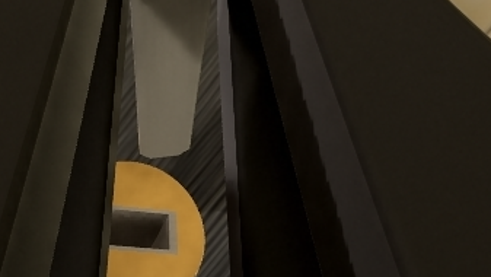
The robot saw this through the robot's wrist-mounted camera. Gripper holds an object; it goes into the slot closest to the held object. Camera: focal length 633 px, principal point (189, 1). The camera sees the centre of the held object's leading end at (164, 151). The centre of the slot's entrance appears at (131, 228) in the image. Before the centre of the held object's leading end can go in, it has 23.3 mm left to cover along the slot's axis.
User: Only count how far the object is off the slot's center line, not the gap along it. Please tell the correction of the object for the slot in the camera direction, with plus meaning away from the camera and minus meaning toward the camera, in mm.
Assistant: -1.7 mm
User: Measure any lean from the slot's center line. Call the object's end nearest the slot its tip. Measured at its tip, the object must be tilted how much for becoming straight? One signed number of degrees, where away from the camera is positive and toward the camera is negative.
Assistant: -5°
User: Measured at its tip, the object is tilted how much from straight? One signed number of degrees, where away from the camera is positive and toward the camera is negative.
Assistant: +5°
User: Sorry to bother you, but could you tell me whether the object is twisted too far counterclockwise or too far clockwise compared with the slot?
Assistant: Counterclockwise
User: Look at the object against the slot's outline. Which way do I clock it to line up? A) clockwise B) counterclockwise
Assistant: A
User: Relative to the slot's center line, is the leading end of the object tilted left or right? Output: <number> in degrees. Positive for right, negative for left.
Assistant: 12
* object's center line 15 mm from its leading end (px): (166, 93)
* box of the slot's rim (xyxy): [91, 207, 169, 250]
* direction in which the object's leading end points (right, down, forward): [-0.05, 0.72, 0.69]
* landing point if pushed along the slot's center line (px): (132, 219)
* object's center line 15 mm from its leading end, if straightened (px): (189, 95)
